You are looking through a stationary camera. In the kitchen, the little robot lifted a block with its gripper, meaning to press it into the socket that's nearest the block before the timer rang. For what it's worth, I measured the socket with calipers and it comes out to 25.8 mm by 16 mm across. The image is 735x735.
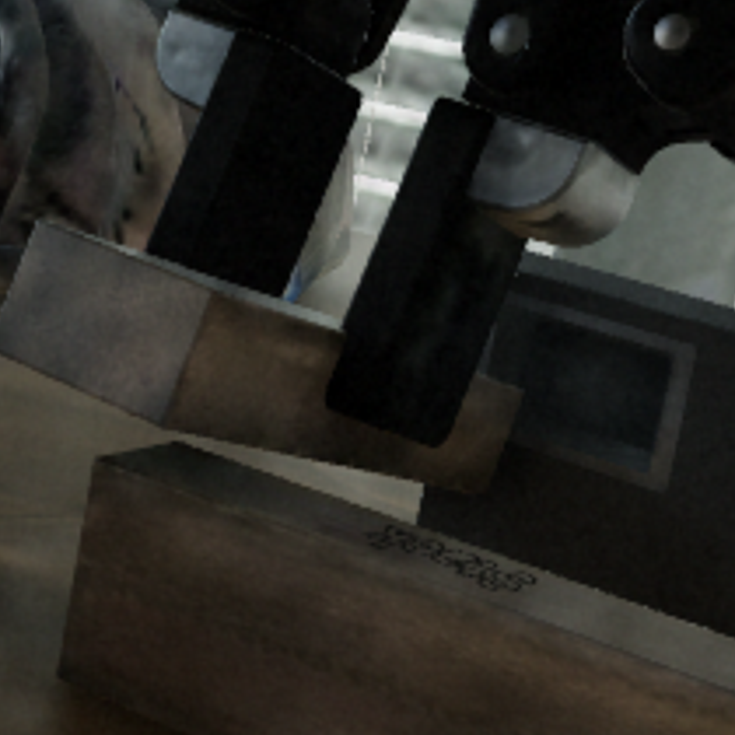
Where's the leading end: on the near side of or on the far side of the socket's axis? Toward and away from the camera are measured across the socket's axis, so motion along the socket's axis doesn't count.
Far side
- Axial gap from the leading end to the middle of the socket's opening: 3.1 mm
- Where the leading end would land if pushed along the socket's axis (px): [441, 409]
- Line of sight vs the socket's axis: 28.0 deg
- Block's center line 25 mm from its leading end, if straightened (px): [323, 433]
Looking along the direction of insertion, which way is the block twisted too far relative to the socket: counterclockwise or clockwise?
clockwise
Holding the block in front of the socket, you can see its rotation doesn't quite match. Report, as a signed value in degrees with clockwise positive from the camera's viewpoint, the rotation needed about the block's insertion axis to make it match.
-3.7 degrees
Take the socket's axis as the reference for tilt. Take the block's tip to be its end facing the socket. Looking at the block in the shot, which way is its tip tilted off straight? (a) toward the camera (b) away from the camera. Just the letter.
b
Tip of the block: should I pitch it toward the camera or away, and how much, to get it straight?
Toward, 6.9°
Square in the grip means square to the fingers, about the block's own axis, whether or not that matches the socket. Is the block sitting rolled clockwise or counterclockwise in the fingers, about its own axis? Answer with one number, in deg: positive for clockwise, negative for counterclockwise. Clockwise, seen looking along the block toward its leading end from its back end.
+0.1
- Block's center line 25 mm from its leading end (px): [338, 386]
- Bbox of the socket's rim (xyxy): [477, 301, 674, 474]
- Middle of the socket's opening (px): [573, 386]
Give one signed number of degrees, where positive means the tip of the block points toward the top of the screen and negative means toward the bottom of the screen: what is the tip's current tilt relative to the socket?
-12.0
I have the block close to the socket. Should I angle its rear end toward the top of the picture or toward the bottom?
Bottom
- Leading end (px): [429, 412]
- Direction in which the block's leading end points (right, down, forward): [0.43, 0.20, 0.88]
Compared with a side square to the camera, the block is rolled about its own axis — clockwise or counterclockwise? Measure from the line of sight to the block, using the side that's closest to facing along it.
Clockwise
